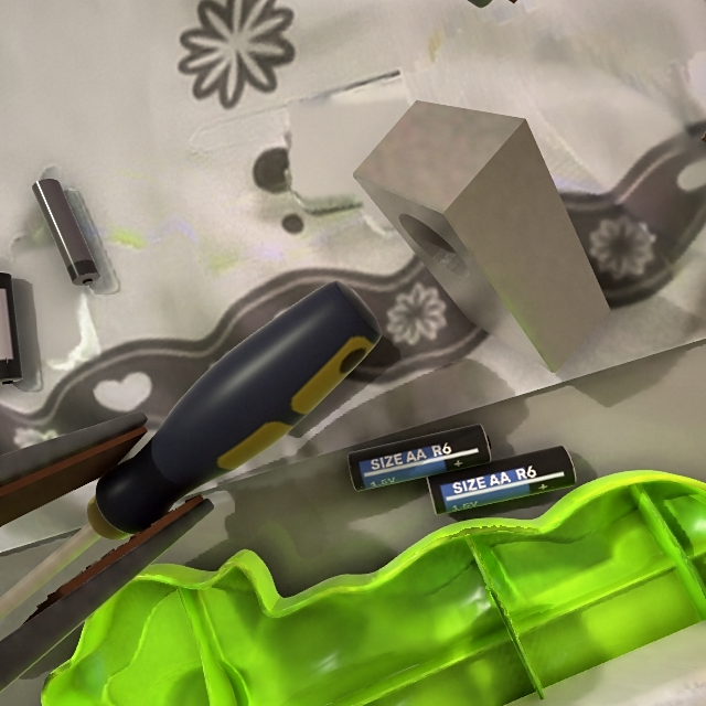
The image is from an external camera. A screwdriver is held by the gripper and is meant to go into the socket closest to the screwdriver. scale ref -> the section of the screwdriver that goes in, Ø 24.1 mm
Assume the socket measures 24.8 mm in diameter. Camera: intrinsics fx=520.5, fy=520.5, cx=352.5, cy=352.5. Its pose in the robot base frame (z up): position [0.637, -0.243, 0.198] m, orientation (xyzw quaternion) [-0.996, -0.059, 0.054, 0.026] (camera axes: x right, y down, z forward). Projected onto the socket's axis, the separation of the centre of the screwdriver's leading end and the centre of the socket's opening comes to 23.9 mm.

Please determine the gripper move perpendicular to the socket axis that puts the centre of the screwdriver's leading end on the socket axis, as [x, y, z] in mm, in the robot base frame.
[3.9, -2.7, 4.9]
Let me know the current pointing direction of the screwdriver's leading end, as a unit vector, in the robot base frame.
[0.70, 0.70, 0.14]
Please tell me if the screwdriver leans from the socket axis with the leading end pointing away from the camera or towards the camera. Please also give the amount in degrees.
towards, 10 deg
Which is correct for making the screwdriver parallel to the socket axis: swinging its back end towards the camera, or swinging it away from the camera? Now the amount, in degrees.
towards, 10 deg
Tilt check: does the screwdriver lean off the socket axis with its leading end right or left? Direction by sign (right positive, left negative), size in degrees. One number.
+9
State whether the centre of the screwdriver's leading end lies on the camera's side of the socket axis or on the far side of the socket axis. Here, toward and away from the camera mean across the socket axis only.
far side
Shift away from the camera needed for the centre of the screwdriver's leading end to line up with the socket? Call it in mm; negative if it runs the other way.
-6
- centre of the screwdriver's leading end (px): (363, 304)
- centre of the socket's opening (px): (433, 245)
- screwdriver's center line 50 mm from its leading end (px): (235, 411)
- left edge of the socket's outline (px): (399, 215)
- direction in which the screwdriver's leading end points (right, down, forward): [0.76, -0.62, -0.19]
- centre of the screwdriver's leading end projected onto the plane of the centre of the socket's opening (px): (419, 239)
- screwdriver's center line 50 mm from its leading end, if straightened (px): (247, 436)
